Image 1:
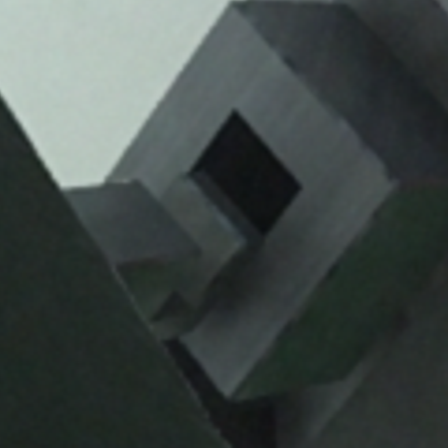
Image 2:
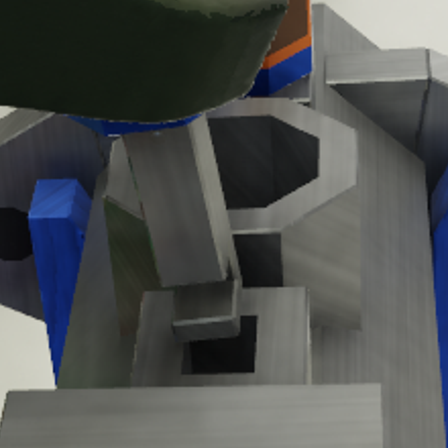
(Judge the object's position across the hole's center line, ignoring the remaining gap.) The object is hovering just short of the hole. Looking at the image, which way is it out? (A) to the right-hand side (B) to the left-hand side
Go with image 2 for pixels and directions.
B

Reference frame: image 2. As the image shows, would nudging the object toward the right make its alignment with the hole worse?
No

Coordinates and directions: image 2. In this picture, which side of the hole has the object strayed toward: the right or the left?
It has strayed toward the left.

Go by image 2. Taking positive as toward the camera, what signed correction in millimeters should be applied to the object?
+3.2 mm

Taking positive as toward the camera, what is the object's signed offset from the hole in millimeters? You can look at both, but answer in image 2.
-3.2 mm

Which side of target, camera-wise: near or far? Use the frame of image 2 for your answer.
Far.

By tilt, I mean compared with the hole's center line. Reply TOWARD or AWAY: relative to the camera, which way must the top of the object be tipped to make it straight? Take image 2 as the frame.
AWAY

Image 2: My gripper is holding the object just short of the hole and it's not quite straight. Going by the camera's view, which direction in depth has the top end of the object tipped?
Toward the camera

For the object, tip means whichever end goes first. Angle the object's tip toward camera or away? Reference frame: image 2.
toward

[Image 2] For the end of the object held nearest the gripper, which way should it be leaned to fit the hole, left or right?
right

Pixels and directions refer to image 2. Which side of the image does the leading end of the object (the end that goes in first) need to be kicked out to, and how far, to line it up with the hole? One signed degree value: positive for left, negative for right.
6°
